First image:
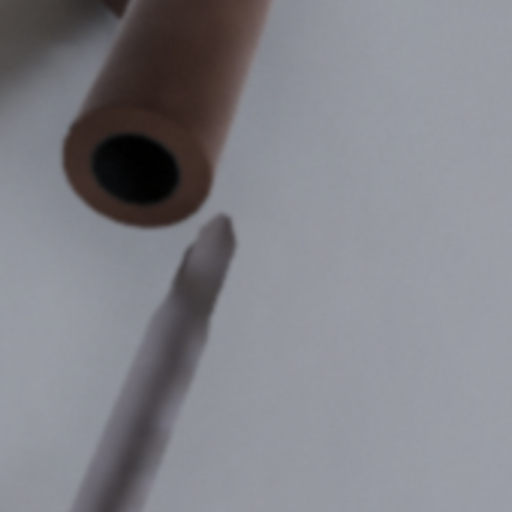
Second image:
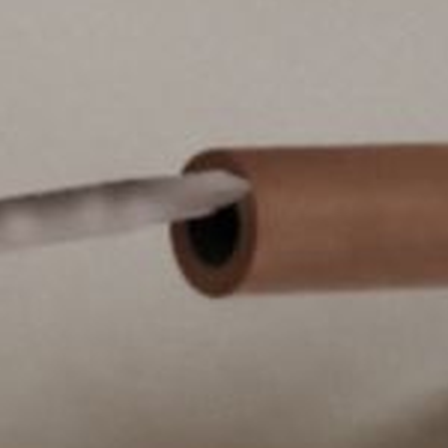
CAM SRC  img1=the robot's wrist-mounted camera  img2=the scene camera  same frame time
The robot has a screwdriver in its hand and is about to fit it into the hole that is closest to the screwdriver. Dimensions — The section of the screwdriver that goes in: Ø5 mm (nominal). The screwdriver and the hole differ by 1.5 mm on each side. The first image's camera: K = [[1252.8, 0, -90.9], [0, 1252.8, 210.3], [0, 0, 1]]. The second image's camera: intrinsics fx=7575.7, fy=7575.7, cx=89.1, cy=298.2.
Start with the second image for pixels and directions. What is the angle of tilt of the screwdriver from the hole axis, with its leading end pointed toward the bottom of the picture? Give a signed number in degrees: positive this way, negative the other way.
-6

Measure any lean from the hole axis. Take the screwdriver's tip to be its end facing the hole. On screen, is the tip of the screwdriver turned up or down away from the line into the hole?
up

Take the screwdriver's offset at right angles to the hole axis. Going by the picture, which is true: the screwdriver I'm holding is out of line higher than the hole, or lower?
higher

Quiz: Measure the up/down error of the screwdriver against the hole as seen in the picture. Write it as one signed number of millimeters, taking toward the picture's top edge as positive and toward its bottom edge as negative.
+3 mm

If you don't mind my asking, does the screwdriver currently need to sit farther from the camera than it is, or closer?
farther

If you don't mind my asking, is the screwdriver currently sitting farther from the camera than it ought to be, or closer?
closer

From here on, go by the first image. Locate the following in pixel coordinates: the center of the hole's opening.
(134, 170)

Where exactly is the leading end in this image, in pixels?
(223, 216)

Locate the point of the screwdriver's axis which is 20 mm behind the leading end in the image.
(156, 384)

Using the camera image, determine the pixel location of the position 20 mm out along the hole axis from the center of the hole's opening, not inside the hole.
(74, 318)

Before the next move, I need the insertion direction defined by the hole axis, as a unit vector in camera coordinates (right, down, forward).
[0.37, -0.63, 0.69]

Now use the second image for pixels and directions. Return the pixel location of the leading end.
(247, 187)

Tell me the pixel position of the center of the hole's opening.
(213, 223)

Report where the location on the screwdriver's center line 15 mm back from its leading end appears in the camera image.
(118, 208)

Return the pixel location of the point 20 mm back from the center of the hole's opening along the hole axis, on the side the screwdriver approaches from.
(41, 229)

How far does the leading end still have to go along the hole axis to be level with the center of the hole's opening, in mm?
2 mm

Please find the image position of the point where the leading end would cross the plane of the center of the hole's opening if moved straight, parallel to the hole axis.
(265, 186)

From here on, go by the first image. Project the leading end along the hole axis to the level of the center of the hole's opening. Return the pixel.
(228, 202)

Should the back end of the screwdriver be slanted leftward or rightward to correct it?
It should be slanted rightward.

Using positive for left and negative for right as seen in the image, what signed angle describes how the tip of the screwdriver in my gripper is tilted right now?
-3°

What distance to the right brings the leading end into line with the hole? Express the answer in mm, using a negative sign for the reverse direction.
-9
